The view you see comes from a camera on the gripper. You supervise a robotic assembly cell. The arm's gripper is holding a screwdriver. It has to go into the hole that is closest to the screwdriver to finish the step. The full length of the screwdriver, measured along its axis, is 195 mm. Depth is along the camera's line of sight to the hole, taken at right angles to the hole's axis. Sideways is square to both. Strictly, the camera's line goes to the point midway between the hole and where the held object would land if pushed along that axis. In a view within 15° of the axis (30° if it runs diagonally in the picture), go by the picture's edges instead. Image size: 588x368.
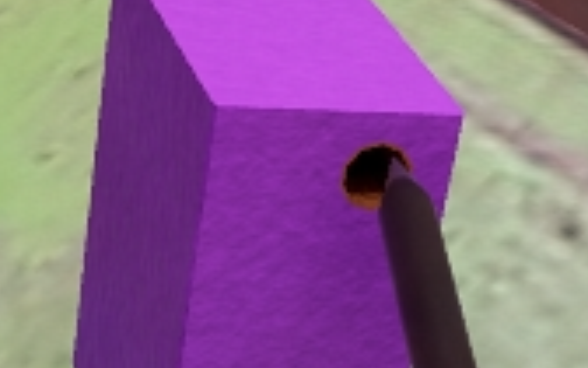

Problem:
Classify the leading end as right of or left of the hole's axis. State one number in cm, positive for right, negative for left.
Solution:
+0.27
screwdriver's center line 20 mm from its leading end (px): (420, 272)
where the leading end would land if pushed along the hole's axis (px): (381, 139)
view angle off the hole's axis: 33°

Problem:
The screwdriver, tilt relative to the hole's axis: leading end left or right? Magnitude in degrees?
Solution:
13° right
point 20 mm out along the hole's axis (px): (439, 265)

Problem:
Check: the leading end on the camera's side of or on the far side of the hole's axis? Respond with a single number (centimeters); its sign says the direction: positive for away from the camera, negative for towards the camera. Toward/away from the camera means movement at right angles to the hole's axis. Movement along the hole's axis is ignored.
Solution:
-0.33

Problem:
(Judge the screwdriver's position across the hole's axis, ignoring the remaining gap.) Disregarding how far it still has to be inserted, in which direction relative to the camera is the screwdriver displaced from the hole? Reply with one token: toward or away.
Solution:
toward
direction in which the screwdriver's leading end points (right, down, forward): [-0.15, -0.69, 0.71]
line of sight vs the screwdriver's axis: 36°
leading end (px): (392, 154)
